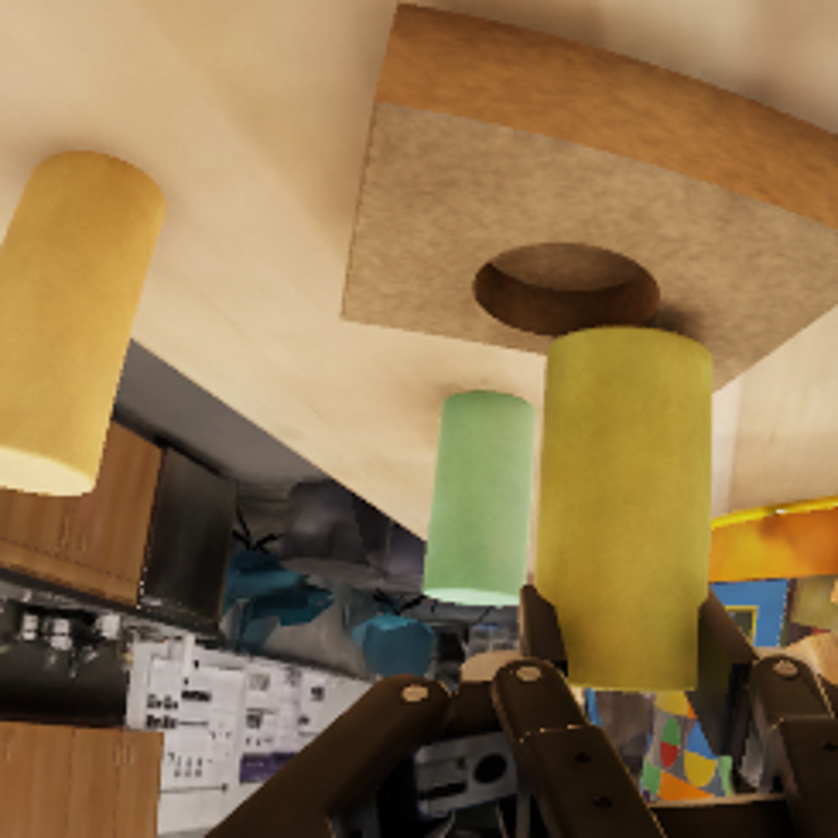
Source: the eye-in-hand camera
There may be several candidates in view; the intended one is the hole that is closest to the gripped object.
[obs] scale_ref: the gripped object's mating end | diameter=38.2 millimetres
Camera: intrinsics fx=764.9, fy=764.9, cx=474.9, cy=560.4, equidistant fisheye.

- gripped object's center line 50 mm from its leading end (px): x=620, y=574
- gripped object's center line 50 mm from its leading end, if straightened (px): x=622, y=570
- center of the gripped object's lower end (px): x=629, y=354
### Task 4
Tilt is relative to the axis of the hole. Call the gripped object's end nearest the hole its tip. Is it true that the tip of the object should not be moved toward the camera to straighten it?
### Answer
Yes
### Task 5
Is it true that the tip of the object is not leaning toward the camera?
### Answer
No
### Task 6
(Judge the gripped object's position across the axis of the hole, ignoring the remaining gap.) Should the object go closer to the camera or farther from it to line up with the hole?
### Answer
Closer
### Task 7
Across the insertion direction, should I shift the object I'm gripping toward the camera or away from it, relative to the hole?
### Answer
I should shift it toward the camera.
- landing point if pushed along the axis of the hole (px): x=629, y=335
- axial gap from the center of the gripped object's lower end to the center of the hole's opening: 4.9 mm
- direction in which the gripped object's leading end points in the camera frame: [0.07, -1.00, 0.06]
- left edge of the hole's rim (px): x=473, y=293
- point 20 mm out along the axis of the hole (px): x=562, y=379
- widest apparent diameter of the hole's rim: 187 px
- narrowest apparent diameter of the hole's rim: 96 px
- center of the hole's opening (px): x=566, y=295
